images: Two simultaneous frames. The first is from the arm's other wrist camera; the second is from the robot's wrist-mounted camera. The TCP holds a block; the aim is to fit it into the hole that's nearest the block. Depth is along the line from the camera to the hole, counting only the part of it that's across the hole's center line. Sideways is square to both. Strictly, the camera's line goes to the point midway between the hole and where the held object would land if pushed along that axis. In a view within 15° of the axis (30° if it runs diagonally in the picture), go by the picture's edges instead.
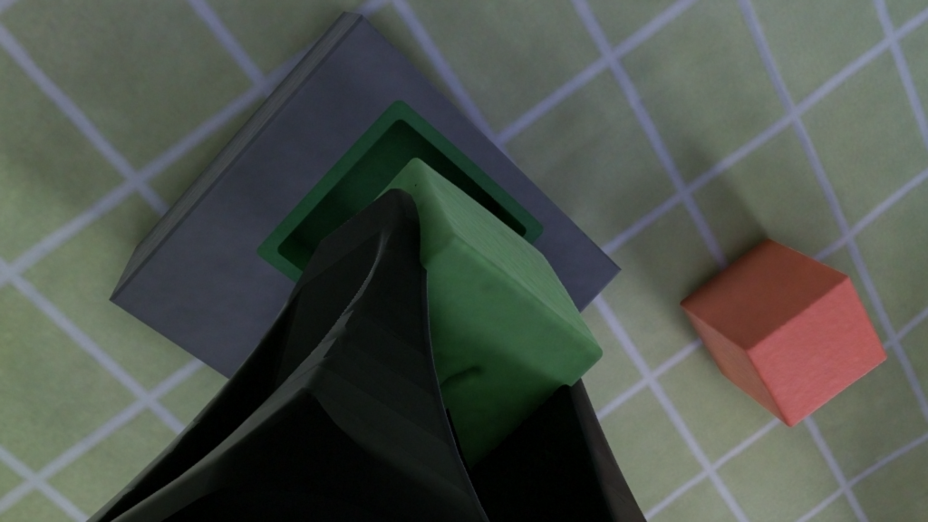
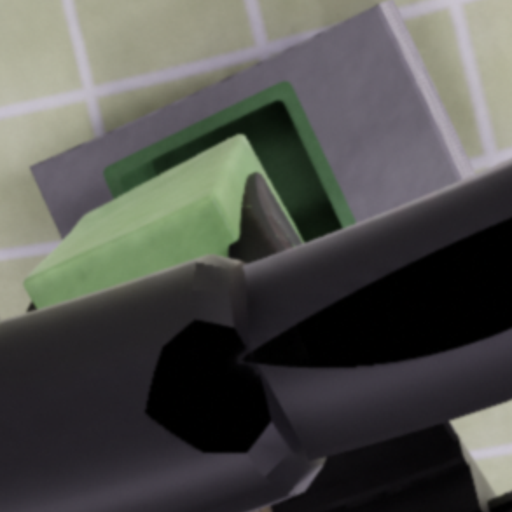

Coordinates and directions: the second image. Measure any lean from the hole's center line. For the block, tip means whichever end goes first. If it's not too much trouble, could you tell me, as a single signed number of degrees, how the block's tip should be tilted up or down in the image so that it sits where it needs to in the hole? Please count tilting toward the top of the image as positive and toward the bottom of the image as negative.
-3°
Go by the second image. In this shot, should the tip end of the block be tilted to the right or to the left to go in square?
It should be tilted to the right.
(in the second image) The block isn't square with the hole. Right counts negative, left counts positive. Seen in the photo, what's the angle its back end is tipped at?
-6°
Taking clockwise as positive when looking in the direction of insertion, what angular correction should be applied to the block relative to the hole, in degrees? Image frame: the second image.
2°
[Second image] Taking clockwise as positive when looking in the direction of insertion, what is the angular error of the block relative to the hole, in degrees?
-2°
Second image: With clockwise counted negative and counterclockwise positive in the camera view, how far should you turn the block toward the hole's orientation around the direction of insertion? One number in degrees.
-2°
